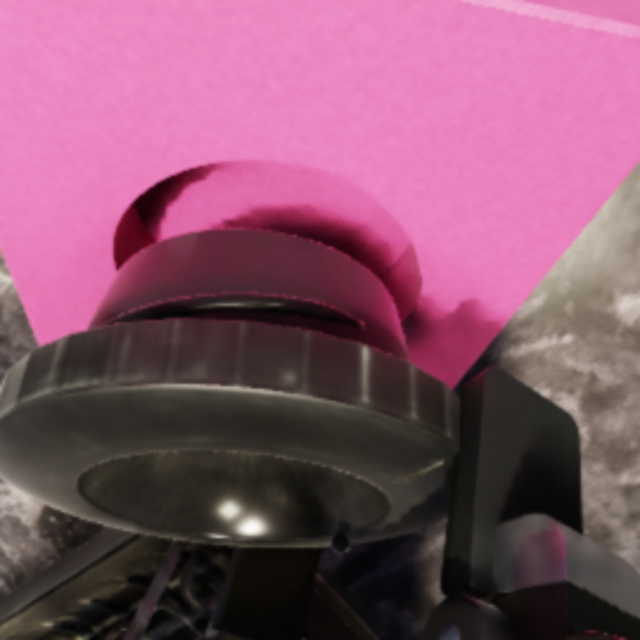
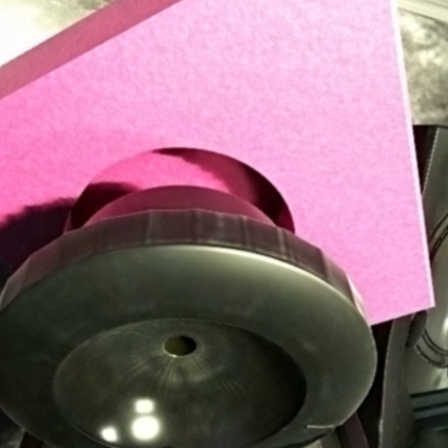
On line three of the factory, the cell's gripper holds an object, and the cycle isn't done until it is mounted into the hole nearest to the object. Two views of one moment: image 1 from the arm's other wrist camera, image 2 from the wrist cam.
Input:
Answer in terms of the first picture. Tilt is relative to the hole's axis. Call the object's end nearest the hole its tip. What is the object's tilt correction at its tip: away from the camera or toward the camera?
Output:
The tip needs 1.8° away from the camera.

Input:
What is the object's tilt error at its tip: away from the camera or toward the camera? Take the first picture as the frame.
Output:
The tip is off by 1.8° toward the camera.

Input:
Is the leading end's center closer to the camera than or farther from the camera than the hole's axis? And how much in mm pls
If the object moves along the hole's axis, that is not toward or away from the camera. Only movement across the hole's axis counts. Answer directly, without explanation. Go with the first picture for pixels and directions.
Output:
Closer, 2 mm

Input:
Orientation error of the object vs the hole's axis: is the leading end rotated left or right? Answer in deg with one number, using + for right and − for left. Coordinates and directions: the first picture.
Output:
-0.3
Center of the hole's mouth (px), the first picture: (269, 282)
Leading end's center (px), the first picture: (255, 322)
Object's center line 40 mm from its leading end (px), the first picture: (237, 494)
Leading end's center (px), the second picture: (179, 278)
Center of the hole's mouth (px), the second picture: (177, 256)
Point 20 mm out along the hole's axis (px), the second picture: (178, 301)
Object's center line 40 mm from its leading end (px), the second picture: (180, 394)
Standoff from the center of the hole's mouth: 13 mm
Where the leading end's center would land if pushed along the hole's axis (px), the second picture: (178, 249)
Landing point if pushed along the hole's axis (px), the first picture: (260, 276)
